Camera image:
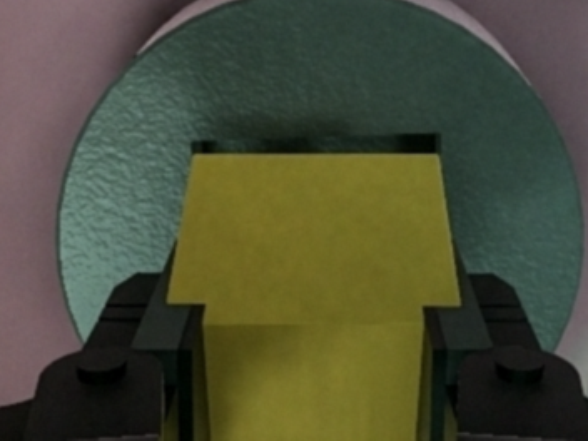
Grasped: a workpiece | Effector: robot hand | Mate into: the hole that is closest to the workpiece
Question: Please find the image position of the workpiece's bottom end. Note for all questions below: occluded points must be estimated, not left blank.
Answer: (316, 243)

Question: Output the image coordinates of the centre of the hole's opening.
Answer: (320, 249)

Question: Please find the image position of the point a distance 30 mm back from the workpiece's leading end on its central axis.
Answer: (314, 402)

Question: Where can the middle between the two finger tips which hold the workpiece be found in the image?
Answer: (315, 324)

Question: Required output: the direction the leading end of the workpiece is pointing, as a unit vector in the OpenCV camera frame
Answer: [-0.02, -0.50, 0.87]

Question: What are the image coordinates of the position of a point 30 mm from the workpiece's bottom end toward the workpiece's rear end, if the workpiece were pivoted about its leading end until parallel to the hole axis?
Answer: (310, 336)

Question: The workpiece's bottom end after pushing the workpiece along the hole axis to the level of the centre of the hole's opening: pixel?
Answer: (318, 207)

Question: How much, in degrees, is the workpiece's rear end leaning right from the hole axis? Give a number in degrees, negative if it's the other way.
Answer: 2

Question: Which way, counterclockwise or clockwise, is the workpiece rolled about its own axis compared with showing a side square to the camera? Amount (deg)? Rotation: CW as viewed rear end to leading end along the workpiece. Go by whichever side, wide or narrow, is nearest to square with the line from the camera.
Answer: counterclockwise, 1°

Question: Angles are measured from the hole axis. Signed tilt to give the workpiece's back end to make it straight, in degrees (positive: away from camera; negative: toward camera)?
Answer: -19°

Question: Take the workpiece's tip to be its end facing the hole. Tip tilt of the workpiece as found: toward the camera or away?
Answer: As found, the tip is tilted 19° toward the camera.

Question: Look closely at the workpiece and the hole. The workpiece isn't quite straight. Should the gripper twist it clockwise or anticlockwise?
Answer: anticlockwise

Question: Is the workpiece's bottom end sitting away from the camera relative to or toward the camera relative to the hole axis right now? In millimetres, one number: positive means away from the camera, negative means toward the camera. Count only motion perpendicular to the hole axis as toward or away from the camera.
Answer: -7.1

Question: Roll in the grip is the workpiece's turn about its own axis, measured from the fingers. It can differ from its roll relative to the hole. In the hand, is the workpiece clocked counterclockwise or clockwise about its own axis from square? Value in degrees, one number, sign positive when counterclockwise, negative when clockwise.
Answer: 0

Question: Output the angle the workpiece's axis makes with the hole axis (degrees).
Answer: 19°
